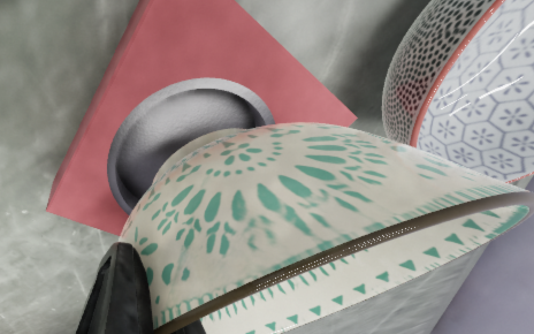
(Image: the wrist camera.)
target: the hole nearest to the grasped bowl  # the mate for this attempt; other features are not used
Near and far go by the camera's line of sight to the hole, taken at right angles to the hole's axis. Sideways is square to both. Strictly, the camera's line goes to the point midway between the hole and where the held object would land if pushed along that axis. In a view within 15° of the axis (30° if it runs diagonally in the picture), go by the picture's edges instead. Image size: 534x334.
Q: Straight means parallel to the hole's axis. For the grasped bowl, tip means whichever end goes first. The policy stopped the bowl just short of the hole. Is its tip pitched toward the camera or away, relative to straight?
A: Its tip is pitched toward the camera.
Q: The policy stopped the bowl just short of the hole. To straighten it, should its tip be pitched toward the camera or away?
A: Its tip should be pitched away from the camera.
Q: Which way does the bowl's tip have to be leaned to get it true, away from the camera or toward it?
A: Away
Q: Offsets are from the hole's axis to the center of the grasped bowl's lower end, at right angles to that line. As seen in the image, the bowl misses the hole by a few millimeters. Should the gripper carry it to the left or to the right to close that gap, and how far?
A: To the left, 5 mm
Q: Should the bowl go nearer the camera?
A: No
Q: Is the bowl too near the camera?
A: Yes
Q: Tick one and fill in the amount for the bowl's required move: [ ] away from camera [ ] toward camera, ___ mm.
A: Away from camera, 7 mm
